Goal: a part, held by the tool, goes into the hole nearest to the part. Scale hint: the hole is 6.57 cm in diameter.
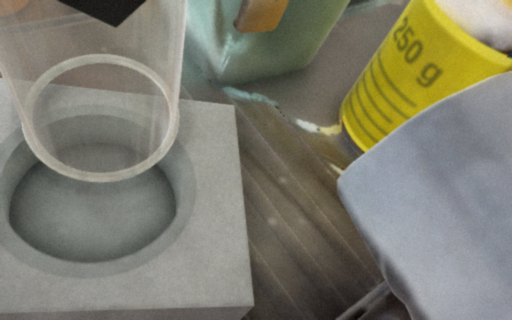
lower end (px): [104, 116]
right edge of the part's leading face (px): [178, 115]
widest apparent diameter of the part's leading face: 155 px
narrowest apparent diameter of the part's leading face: 125 px
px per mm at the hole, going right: 2.8
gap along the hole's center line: 0.0045 m
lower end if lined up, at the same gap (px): [97, 174]
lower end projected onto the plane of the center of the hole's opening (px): [104, 123]
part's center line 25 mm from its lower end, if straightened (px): [104, 73]

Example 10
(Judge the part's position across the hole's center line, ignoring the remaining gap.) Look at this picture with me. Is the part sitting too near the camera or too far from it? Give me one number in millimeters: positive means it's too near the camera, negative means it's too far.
-28.2 mm

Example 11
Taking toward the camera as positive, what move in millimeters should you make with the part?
28.2 mm

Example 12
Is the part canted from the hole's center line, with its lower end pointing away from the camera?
yes

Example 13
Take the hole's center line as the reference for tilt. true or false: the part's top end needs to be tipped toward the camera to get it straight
false
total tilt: 9 deg
